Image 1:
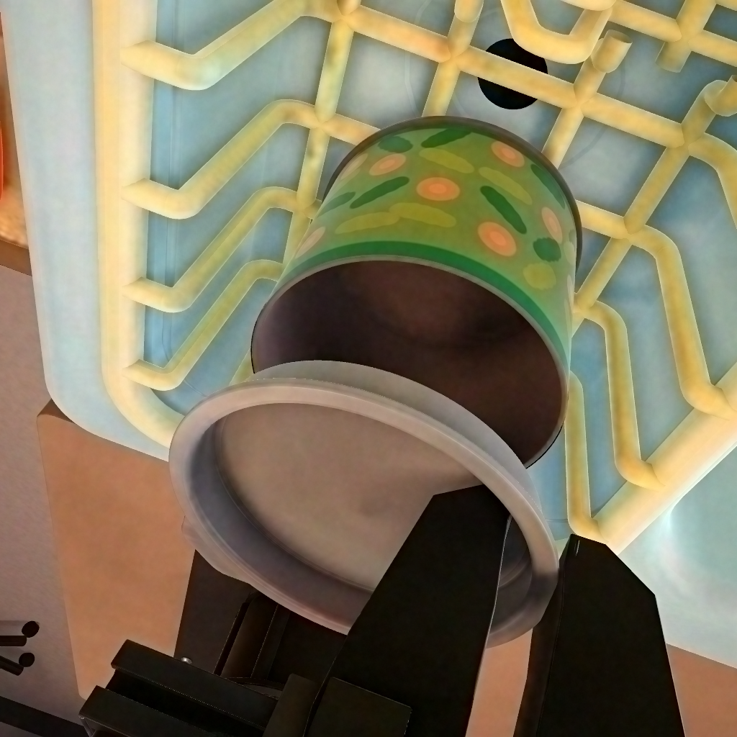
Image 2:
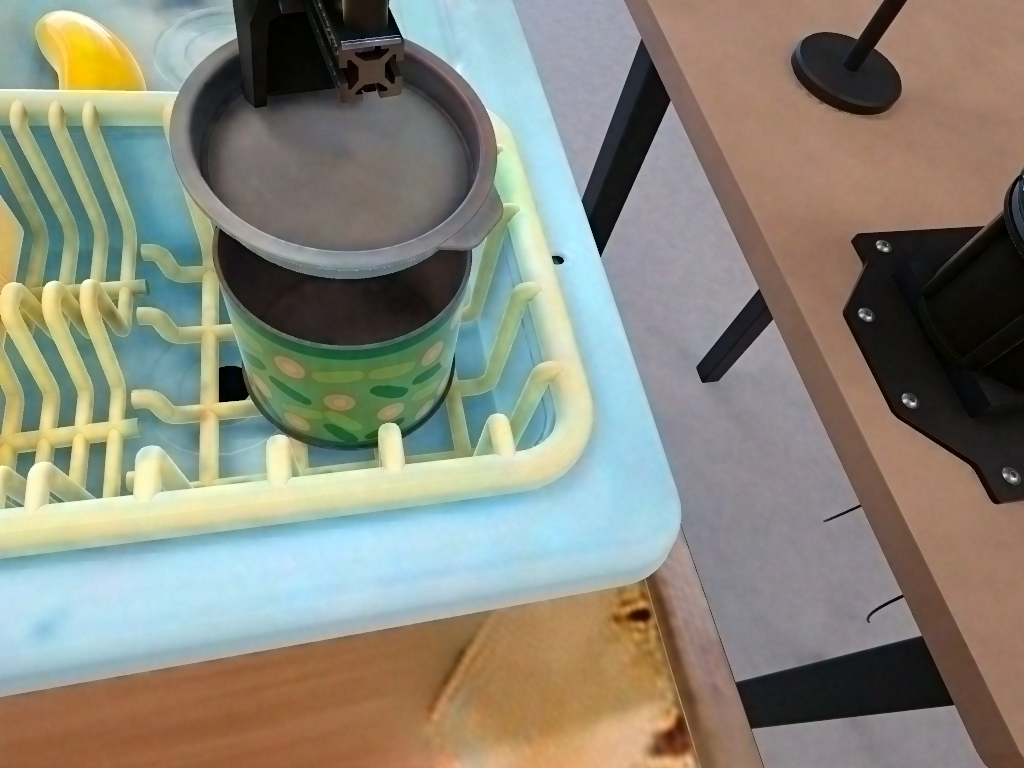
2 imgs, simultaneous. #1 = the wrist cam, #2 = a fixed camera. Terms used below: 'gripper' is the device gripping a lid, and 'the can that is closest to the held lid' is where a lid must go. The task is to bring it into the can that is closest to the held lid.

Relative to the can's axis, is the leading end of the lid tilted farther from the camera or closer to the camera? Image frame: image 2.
farther
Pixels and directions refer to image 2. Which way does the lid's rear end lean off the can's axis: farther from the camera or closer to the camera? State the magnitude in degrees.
closer, 5.2°
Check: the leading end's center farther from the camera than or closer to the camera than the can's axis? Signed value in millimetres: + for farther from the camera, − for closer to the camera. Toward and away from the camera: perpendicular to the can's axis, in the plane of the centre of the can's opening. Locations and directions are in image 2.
-0.3
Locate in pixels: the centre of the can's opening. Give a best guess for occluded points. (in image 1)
(402,389)
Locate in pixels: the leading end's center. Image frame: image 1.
(369,491)
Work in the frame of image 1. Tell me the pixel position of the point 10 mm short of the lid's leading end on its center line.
(350,537)
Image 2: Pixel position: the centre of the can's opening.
(347,244)
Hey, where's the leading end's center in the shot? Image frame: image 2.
(342,166)
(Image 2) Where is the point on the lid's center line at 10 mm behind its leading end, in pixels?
(341,132)
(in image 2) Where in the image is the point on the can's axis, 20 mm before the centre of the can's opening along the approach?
(344,185)
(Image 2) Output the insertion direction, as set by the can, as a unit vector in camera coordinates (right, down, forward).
[-0.18, 0.49, 0.85]
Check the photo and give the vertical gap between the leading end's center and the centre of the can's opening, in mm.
26.1 mm
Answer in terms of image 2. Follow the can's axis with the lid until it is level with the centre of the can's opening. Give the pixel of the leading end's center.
(346,245)
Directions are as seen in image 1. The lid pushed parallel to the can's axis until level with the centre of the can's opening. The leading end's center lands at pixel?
(401,388)
